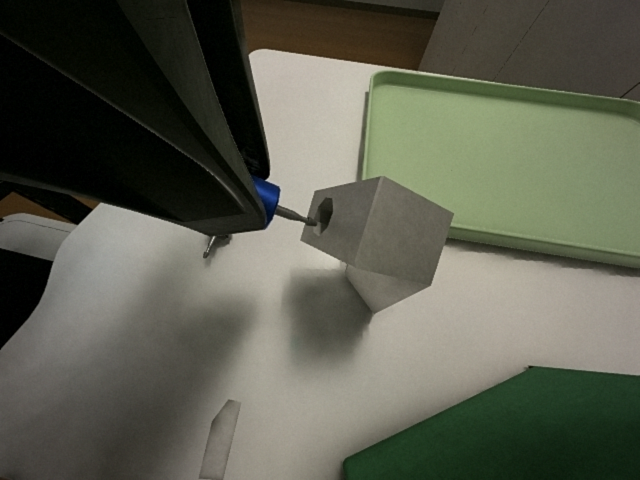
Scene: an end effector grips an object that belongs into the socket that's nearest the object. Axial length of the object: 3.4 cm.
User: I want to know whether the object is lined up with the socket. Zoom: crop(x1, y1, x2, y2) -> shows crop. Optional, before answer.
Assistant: crop(220, 160, 350, 290)
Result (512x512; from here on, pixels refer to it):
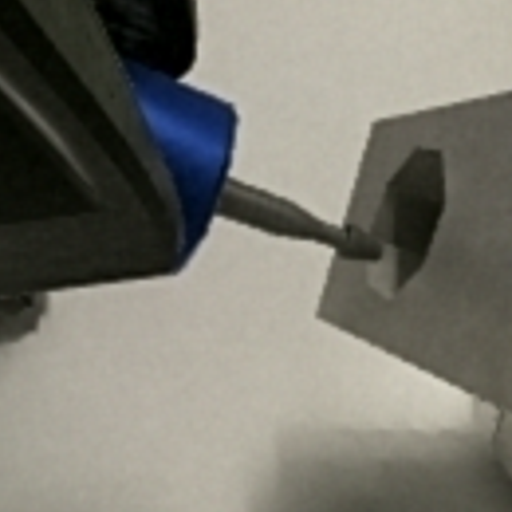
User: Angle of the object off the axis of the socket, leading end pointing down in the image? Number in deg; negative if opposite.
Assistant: 2.0
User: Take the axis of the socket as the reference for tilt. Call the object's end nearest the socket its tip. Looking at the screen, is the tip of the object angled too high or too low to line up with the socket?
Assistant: Too low
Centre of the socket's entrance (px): [403, 221]
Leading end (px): [380, 253]
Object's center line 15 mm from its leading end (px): [251, 206]
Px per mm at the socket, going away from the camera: 3.8
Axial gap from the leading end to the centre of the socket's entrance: 0.9 mm
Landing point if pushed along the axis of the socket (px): [388, 256]
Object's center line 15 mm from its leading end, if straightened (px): [249, 211]
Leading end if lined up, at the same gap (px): [395, 219]
